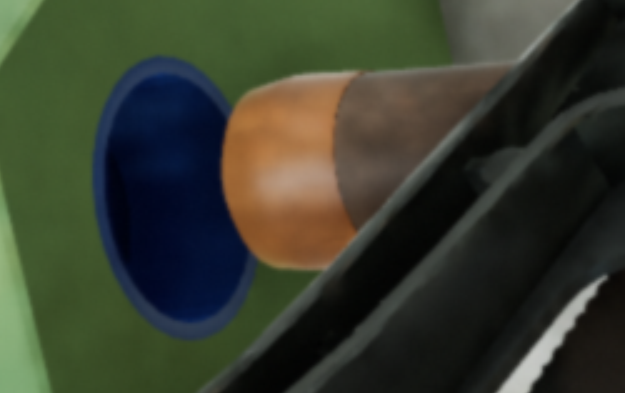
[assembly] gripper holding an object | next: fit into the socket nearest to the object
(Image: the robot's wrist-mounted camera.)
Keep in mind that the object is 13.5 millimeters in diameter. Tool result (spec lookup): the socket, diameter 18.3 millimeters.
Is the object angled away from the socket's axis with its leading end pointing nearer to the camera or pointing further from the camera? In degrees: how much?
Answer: 0°

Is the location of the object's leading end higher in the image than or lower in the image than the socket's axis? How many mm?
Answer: higher, 0.4 mm

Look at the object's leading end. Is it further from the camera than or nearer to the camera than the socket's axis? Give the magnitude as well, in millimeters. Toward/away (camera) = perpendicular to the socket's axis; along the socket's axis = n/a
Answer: nearer, 1.8 mm

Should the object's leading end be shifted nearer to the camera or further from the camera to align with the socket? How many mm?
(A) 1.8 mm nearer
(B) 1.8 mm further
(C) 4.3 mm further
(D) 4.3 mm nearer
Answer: B

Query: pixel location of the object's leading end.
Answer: (253, 180)

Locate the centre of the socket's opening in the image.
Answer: (181, 197)

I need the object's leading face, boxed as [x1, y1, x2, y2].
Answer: [204, 96, 298, 264]

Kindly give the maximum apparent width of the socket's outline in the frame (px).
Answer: 252 px

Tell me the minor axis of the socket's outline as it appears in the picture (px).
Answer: 144 px

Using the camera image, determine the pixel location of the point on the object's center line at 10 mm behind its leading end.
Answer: (375, 163)

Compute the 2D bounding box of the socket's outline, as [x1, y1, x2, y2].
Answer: [104, 73, 251, 322]

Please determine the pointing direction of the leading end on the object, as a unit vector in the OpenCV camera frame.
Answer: [-0.86, 0.12, 0.50]

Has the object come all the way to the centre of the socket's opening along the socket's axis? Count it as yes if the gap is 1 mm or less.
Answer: no

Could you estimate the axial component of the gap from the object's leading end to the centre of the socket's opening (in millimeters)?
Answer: 7.6 mm

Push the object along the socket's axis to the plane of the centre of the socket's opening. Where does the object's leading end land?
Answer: (166, 193)

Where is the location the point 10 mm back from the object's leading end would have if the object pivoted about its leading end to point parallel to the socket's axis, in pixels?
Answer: (375, 161)
